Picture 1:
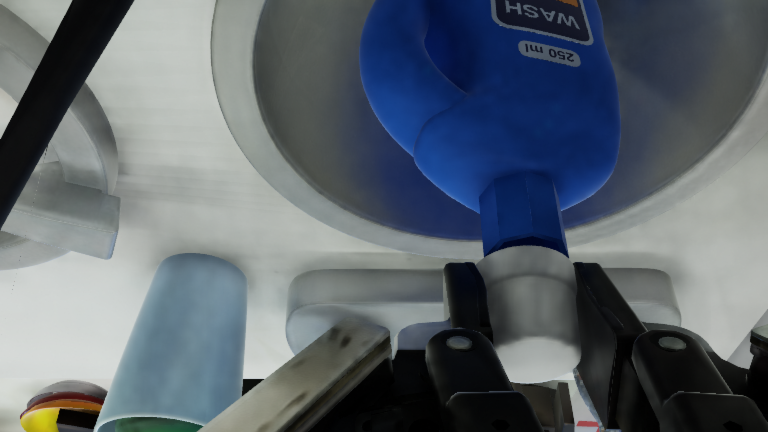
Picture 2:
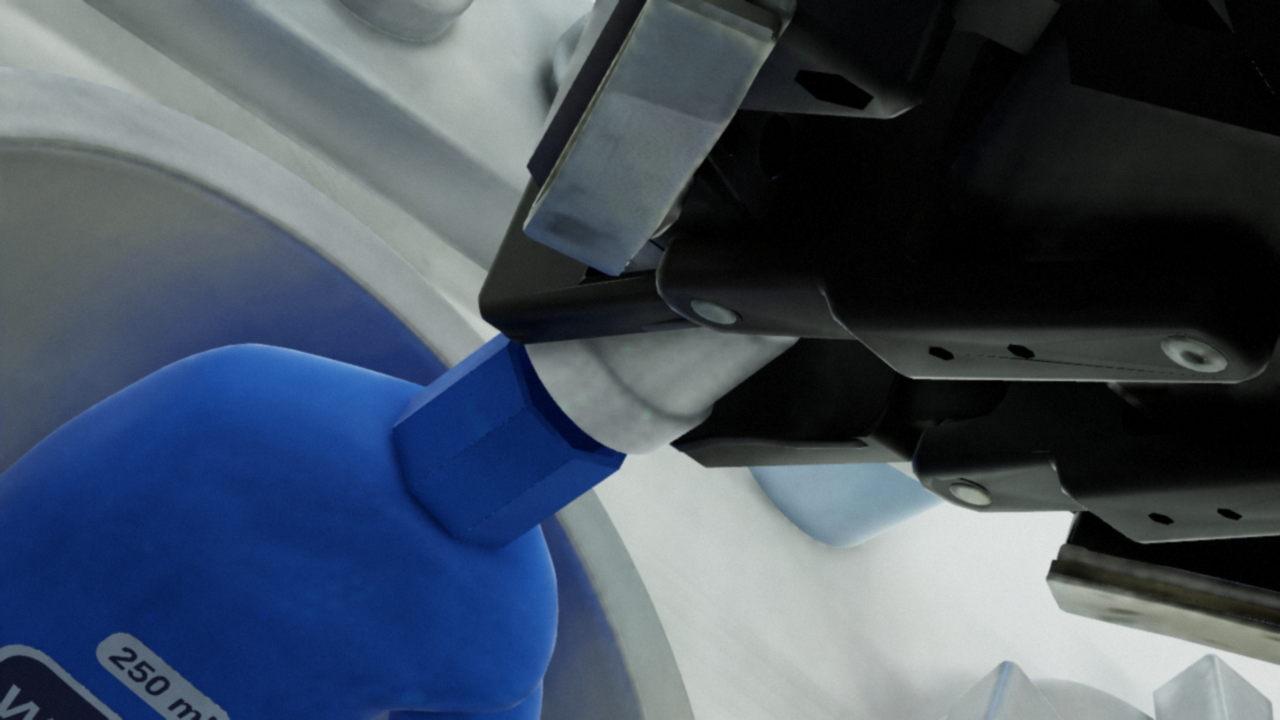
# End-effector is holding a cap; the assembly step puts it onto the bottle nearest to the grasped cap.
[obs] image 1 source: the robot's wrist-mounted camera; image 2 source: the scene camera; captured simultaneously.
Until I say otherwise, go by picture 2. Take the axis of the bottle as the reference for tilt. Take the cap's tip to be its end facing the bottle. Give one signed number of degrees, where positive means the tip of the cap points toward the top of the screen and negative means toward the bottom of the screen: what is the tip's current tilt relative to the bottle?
2
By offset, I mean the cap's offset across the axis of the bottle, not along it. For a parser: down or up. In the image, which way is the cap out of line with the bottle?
up
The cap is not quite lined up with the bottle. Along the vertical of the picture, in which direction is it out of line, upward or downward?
Upward
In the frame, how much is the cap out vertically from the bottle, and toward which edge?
1.8 mm, toward the top edge
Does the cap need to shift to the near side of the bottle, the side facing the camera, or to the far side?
near
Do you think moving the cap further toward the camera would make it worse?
No
